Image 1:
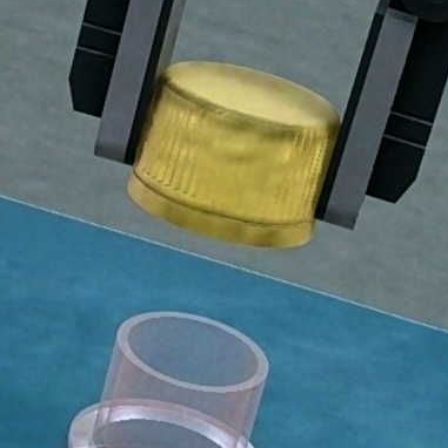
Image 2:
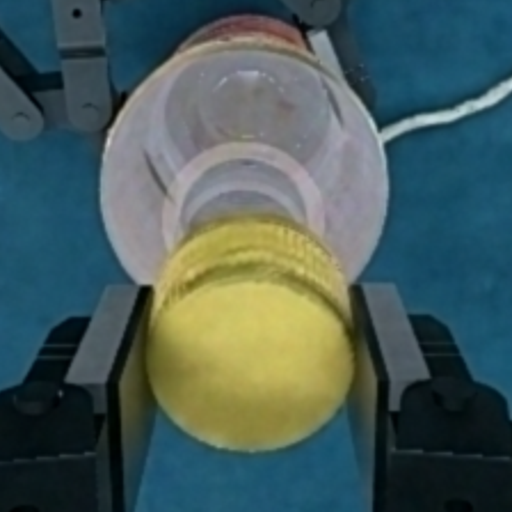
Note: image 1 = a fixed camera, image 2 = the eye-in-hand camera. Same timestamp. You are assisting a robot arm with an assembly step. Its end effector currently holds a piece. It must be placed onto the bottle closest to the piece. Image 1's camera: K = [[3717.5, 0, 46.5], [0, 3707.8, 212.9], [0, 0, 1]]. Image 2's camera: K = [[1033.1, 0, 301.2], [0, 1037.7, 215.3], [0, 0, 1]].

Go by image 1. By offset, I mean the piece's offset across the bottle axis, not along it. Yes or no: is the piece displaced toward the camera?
No
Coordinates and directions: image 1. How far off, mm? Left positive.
2 mm
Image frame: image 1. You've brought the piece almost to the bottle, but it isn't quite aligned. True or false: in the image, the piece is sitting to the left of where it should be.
True
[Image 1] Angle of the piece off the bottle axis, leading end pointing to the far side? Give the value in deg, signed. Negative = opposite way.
-8
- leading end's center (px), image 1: (220, 209)
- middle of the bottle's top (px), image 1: (193, 350)
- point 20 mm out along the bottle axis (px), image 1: (222, 244)
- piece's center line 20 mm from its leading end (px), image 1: (251, 93)
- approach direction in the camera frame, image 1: [-0.22, 0.87, 0.45]
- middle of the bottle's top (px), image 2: (242, 248)
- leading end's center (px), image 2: (251, 301)
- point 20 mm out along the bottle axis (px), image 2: (240, 281)
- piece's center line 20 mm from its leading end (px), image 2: (251, 365)
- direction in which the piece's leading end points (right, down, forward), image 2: [-0.04, -0.37, 0.93]
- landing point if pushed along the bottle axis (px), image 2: (253, 259)
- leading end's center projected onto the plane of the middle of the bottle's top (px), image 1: (183, 342)
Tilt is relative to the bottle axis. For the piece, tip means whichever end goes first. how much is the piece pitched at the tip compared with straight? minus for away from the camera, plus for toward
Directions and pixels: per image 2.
+8°
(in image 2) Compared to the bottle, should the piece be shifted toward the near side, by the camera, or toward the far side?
Toward the near side, 2 mm.
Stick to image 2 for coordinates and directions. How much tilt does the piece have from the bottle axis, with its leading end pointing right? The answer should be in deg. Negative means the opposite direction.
-1
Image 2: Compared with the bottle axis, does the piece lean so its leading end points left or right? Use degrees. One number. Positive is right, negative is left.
-1
